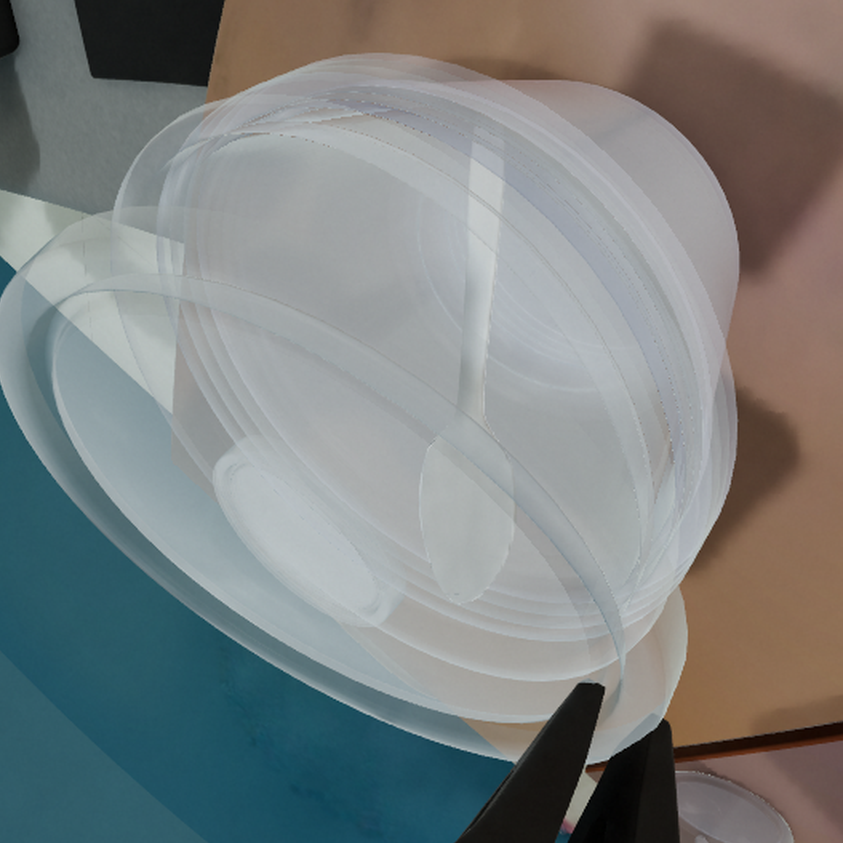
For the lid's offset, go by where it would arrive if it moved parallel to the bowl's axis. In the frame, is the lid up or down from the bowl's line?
It's down from the line in the frame.
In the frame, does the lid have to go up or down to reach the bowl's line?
It has to go up in the frame.
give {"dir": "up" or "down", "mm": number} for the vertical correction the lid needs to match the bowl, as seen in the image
{"dir": "up", "mm": 7.8}
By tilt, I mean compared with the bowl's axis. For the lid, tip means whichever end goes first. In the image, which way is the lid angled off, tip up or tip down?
Tip up
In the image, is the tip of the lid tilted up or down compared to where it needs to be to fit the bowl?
up
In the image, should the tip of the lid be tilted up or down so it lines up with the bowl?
down
